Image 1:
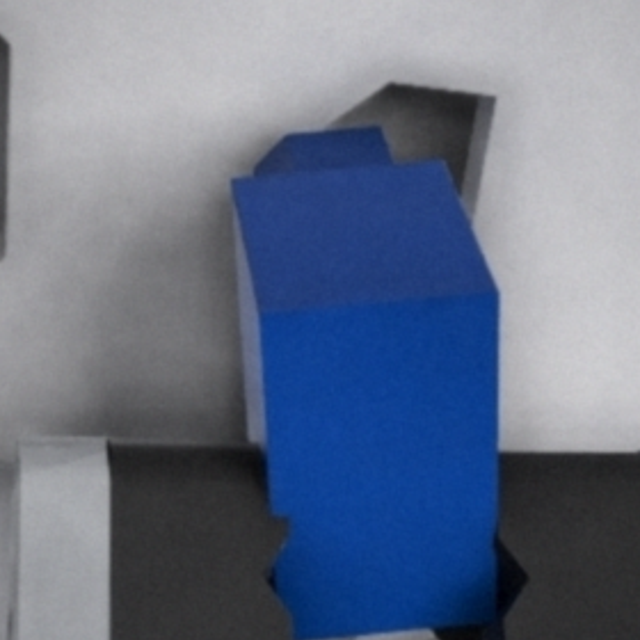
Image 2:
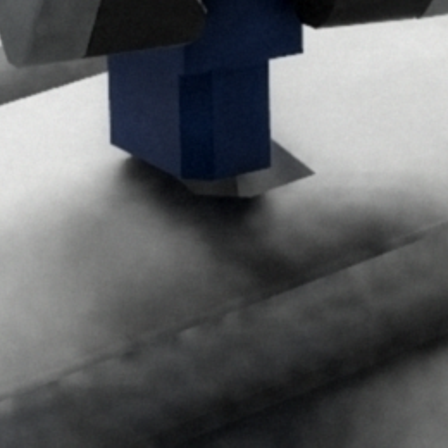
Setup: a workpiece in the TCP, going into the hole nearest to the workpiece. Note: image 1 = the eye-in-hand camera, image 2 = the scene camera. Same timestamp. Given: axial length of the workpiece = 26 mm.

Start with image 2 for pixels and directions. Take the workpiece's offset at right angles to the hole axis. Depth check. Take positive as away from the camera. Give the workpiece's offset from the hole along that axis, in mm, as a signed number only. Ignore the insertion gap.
-3
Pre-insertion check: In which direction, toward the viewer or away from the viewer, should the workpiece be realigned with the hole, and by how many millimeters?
Away from the viewer, 3 mm
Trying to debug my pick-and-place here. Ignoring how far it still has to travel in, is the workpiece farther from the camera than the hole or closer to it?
Closer
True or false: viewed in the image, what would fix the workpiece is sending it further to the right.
True
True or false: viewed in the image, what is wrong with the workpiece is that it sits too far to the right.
False
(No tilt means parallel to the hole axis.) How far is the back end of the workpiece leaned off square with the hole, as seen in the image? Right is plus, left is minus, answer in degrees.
7°
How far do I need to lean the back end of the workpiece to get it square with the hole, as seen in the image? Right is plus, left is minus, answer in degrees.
-7°
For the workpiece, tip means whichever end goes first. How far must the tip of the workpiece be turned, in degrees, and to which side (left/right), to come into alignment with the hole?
7 degrees, right
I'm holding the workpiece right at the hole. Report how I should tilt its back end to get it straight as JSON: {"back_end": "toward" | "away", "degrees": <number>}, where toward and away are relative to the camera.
{"back_end": "toward", "degrees": 9}
